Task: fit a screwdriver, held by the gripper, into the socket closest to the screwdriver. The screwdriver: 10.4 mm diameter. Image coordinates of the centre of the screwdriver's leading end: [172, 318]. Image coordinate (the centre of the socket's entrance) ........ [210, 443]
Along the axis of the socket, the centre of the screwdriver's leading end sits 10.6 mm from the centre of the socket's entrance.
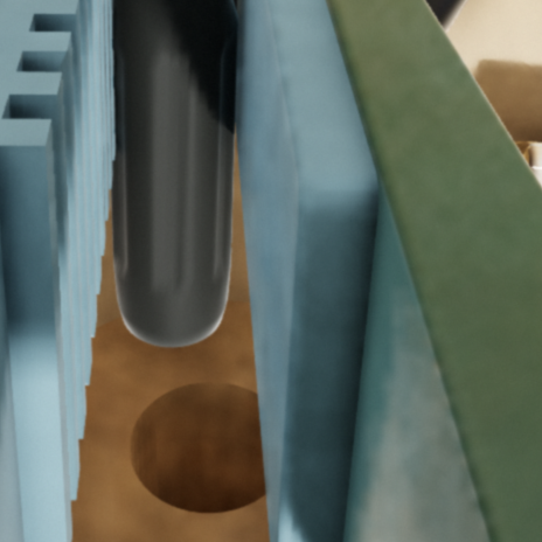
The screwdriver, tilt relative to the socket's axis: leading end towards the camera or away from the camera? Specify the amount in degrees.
Away, 1°

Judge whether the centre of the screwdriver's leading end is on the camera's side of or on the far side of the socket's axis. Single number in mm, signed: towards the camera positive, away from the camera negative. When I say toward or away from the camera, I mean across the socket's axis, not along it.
-4.9

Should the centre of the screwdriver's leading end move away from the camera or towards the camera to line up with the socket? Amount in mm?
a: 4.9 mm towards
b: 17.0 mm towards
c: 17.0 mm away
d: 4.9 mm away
a
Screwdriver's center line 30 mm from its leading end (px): [171, 28]
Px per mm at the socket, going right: 10.9
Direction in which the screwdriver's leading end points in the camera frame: [-0.02, 0.89, 0.46]
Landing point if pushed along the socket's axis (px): [175, 403]
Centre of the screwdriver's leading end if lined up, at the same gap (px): [209, 356]
